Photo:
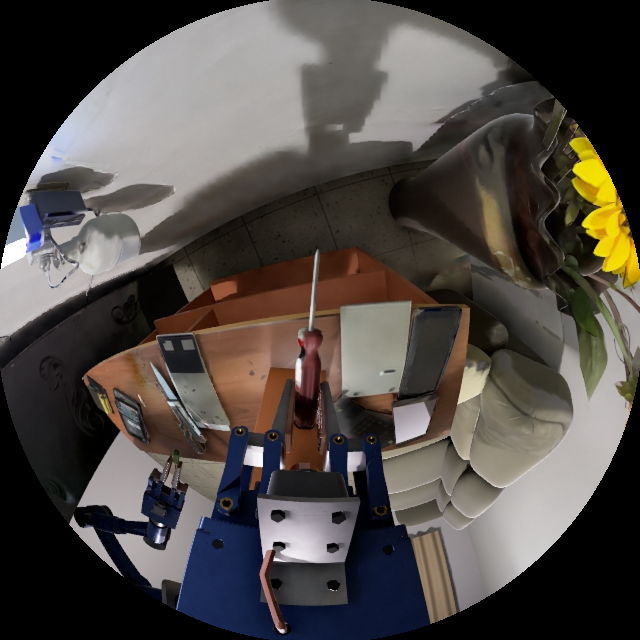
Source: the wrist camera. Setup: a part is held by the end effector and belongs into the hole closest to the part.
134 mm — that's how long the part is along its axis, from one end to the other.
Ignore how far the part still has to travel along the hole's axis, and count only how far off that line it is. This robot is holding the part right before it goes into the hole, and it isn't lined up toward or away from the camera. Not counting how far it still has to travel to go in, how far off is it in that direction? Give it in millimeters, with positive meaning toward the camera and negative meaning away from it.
+4.1 mm
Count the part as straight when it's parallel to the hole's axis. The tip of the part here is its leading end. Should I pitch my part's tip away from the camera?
Yes.
